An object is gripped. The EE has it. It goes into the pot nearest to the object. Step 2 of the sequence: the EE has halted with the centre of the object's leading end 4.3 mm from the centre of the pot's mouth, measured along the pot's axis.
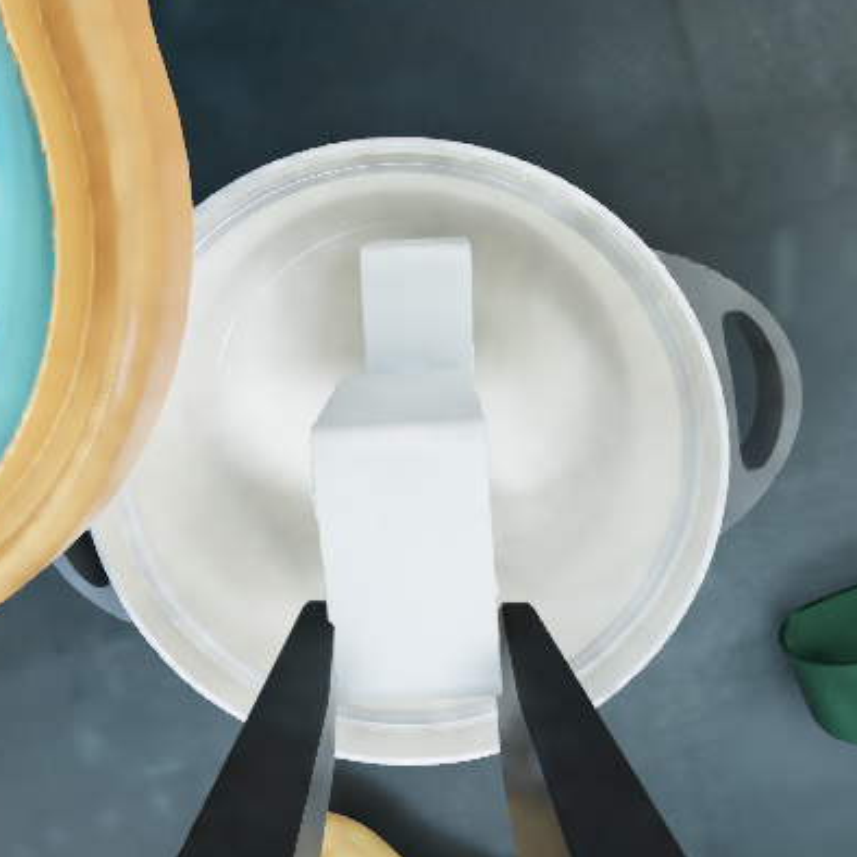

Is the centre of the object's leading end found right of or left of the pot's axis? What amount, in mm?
3 mm right
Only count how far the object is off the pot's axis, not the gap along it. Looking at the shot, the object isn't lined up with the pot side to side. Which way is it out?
Right
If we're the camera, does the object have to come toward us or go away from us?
away from us
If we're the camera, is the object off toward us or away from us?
toward us
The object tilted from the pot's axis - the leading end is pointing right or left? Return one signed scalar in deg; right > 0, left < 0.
-0.4
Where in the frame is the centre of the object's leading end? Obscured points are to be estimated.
[413, 475]
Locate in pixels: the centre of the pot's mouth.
[395, 474]
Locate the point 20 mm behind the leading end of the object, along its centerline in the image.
[411, 519]
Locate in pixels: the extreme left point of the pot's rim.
[86, 436]
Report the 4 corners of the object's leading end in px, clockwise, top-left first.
[342, 375], [469, 366], [482, 571], [362, 577]
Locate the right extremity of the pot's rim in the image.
[716, 514]
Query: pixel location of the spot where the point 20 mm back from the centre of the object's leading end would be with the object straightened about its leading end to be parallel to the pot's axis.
[410, 517]
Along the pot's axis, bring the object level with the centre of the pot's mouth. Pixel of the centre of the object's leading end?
[414, 468]
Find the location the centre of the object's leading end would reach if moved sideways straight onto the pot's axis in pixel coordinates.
[394, 482]
